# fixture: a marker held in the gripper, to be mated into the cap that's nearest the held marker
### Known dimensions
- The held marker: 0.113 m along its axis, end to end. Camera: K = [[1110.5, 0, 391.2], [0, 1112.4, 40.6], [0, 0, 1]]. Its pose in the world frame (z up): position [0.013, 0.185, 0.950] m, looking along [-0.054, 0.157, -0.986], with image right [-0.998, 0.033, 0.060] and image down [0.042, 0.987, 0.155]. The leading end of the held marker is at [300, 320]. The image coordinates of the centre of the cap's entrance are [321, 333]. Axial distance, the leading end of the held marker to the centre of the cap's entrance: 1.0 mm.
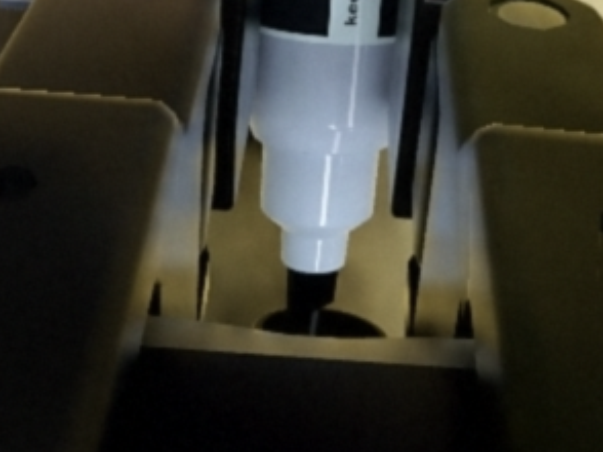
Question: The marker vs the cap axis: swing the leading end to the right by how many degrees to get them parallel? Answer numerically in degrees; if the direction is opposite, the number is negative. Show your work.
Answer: Leading end at [300, 320]
30 mm back along its center line: [319, 50]
If it were straight, that would be at [336, 51]
The difference has a component of 16.8 px to the left
At about 9.55 px/mm, that's 16.8 / 9.55 = 1.8 mm
Its back end leans asin(1.8 / 30) = 3° that way, so its leading end points to the right
Answer: -3
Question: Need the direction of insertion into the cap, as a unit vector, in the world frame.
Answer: [0.17, 0.99, 0.00]
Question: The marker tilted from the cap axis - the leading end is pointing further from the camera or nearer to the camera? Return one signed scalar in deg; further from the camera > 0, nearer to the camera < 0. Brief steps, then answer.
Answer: If it were straight, the marker would be seen about 67° from end-on
It's seen about 66° from end-on
Its back end leans 67 - 66 = 1° nearer to the camera, so its leading end points further from the camera
Answer: 1
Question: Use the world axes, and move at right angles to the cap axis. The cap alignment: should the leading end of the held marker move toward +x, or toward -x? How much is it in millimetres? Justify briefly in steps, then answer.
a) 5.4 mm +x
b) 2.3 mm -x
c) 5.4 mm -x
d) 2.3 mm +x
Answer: Move to the right ≈ 2.4 mm, along [-0.98, 0.17, 0.04]
Move further from the camera ≈ -0.3 mm, along [-0.04, 0.01, -1.00]
x: 2.4 × -0.98 + -0.3 × -0.04 = -2.3 mm
Answer: b
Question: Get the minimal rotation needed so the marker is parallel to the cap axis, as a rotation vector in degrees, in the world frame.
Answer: [1, 0, -3]
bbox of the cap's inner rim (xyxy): [262, 309, 380, 360]
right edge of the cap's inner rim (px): [381, 340]
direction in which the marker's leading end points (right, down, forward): [-0.08, 0.98, 0.17]
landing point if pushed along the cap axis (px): [299, 329]
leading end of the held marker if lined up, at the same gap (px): [322, 324]
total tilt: 4°
